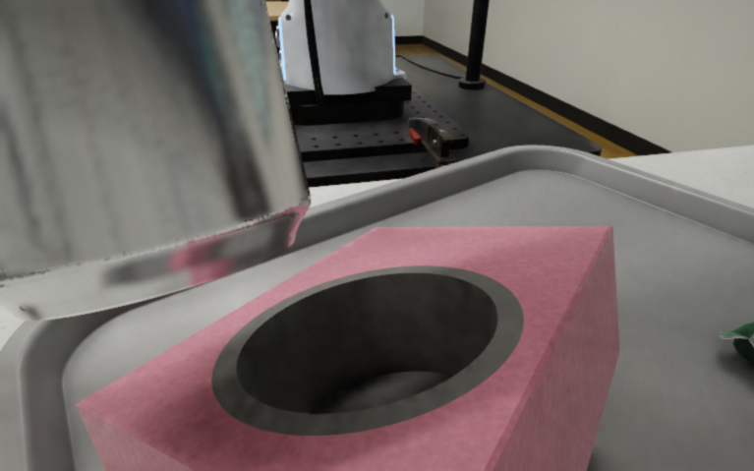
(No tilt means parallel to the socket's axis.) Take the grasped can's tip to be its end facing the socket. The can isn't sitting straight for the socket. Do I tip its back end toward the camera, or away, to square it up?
Toward

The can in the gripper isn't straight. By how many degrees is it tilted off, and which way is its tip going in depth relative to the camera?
6.8°, tip toward the camera

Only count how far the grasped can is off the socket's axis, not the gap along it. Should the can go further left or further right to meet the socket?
right

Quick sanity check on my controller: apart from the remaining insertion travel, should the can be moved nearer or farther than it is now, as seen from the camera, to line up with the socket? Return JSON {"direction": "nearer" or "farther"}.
{"direction": "farther"}
